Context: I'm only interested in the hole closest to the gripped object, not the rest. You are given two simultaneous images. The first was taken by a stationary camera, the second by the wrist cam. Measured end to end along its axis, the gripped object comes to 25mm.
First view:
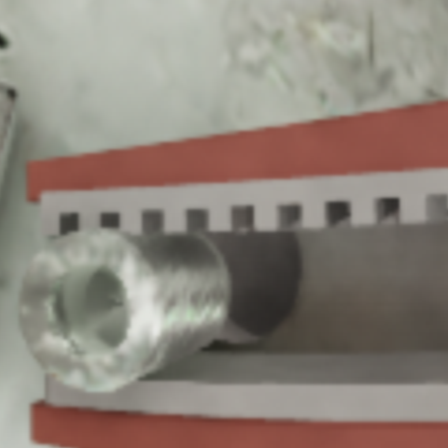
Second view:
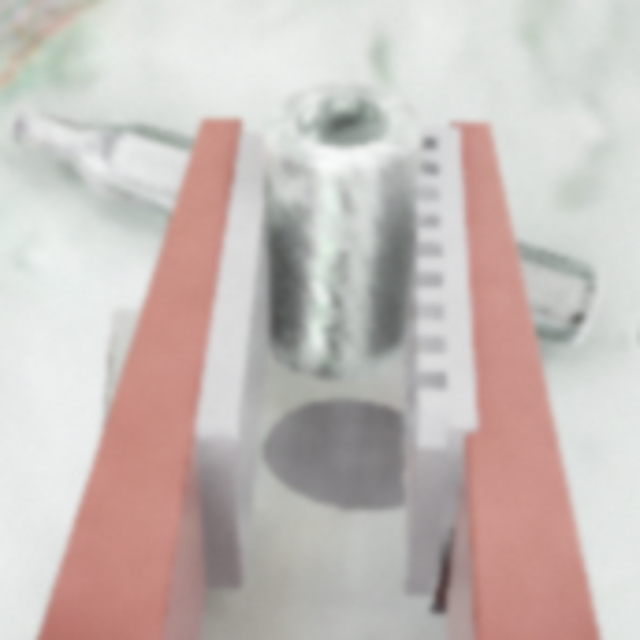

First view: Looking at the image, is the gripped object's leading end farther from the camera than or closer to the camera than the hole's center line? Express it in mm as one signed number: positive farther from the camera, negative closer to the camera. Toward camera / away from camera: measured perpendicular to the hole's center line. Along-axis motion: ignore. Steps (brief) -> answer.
The first view: leading end at (177,291), hole at (237,268)
The second view: leading end at (337,340), hole at (354,455)
Let g be the gap along the axis, d the offset away from the first view's camera, and s the offset downward in the first view
s ≈ 3.4 mm
In the first view it looks 6.2 mm out along the axis: 0.35 g + 0.94 d - 0.04 s = 6.2
In the second view it looks 10.8 mm out along the axis: 0.77 g + 0.63 d + 0.01 s = 10.8
Solving: g = 12.2 mm, d = 2.2 mm
Answer: 2.2
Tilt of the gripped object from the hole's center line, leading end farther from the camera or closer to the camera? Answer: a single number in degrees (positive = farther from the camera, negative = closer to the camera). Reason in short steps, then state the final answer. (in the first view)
If it were straight, the gripped object would be seen about 24° from end-on
It's seen about 17° from end-on
Its back end leans 24 - 17 = 7° closer to the camera, so its leading end points farther from the camera
Answer: 7
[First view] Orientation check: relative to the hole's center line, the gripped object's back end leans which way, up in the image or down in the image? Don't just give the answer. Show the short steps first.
Leading end at (177,291)
20 mm back along its center line: (111,306)
If it were straight, that would be at (85,285)
The difference has a component of 18.1 px down in the image
At about 11.16 px/mm, that's 18.1 / 11.16 = 1.6 mm
Its back end leans asin(1.6 / 20) = 5° that way, so its leading end points up in the image
Answer: Down
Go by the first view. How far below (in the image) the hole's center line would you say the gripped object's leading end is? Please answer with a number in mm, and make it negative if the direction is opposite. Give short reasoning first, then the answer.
Leading end at (177,291), hole at (237,268)
Gap along the axis ≈ 12.1 mm
Pushed straight in, it lands at (217,293)
Its miss has a component of 27.3 px down in the image
Scale that way ≈ 8.1 px/mm
Offset = 27.3 / 8.1 = 3.4 mm
Answer: 3.4
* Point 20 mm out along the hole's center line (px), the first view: (169,258)
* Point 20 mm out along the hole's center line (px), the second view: (380,290)
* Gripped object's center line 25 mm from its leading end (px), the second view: (342,123)
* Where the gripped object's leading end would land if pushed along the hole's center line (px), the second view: (324,436)
